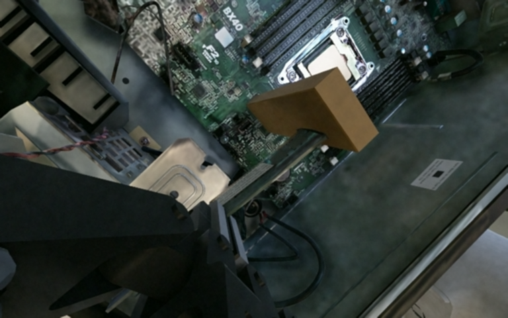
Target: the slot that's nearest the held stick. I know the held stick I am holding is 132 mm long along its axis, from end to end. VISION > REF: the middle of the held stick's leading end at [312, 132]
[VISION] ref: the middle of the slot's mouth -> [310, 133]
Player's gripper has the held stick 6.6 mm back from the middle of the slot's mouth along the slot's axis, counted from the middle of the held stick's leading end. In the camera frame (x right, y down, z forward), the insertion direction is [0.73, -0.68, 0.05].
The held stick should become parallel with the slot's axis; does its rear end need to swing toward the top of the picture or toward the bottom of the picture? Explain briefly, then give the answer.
Leading end at [312, 132]
50 mm back along its center line: [238, 191]
If it were straight, that would be at [242, 198]
The difference has a component of 7.8 px toward the top of the picture
At about 1.92 px/mm, that's 7.8 / 1.92 = 4.1 mm
Its rear end leans asin(4.1 / 50) = 5° that way, so its leading end points toward the bottom of the picture
Answer: Down

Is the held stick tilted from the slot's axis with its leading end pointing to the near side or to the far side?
Near side

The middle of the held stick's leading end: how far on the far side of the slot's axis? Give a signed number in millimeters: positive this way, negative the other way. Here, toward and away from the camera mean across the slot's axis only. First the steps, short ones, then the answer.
Leading end at [312, 132], slot at [310, 133]
Gap along the axis ≈ 6.6 mm
Pushed straight in, it lands at [321, 124]
Its miss has a component of 14.4 px to the near side
Scale that way ≈ 0.6 px/mm
Offset = 14.4 / 0.6 = 24.0 mm
Answer: -24.0

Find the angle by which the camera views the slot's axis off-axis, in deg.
72 degrees

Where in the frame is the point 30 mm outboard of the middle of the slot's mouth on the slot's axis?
[276, 165]

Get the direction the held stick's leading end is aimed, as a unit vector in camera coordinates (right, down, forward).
[0.78, -0.62, -0.03]
